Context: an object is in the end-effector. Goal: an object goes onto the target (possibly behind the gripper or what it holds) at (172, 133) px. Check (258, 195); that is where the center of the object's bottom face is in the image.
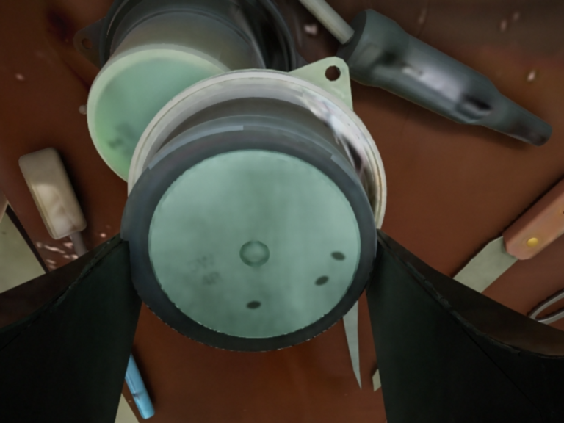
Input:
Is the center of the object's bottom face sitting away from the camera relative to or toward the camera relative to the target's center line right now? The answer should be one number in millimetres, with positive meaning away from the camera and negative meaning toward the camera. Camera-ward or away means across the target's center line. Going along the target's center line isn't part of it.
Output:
1.8

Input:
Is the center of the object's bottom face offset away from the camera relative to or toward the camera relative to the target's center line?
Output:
Away

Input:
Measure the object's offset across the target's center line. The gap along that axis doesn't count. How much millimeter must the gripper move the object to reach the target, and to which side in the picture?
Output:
30.2 mm to the left

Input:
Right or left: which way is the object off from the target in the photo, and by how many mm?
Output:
Right, 30.2 mm

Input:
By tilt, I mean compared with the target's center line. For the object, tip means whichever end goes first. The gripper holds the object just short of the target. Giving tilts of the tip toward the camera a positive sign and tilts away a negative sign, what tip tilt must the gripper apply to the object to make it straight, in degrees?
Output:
+13°

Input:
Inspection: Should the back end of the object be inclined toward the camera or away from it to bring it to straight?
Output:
The back end should be inclined 13° away from the camera.
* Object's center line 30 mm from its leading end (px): (254, 242)
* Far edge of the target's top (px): (160, 199)
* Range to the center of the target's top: 17.7 cm
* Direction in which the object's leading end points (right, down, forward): [-0.01, -0.42, 0.91]
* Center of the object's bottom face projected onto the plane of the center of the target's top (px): (262, 162)
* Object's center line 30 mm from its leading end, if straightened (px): (249, 264)
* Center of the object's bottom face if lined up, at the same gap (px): (159, 165)
